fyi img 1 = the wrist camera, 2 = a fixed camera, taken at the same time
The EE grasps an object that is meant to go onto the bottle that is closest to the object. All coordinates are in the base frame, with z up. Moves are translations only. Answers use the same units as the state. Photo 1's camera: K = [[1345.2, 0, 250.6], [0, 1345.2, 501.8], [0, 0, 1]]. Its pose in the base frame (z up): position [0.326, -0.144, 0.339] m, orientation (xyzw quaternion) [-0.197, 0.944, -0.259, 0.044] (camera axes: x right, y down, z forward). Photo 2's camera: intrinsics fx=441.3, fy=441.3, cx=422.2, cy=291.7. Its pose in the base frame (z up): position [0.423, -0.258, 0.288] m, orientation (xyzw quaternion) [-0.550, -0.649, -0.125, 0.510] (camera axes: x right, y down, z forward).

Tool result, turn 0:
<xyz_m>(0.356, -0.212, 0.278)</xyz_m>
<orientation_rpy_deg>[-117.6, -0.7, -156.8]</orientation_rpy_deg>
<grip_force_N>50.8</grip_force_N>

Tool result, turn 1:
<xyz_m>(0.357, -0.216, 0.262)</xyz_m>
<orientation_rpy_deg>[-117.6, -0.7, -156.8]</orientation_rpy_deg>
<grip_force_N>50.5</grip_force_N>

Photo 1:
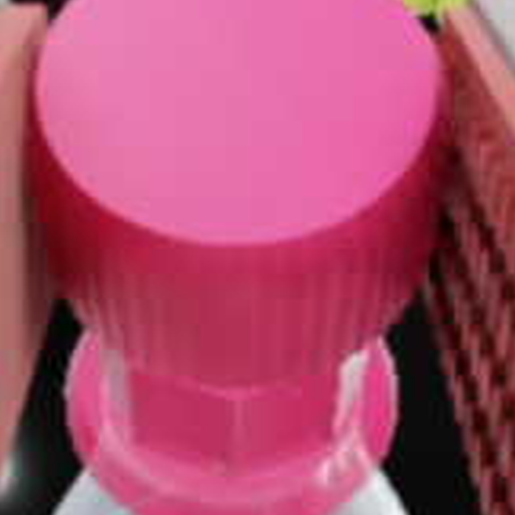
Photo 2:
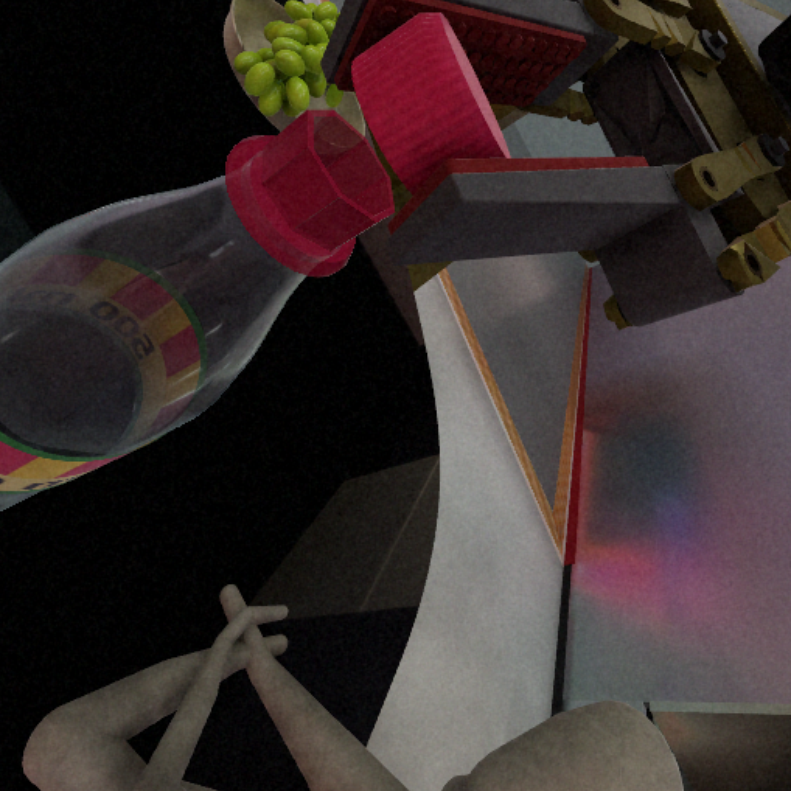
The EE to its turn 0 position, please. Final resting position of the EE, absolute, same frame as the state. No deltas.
(0.356, -0.212, 0.278)
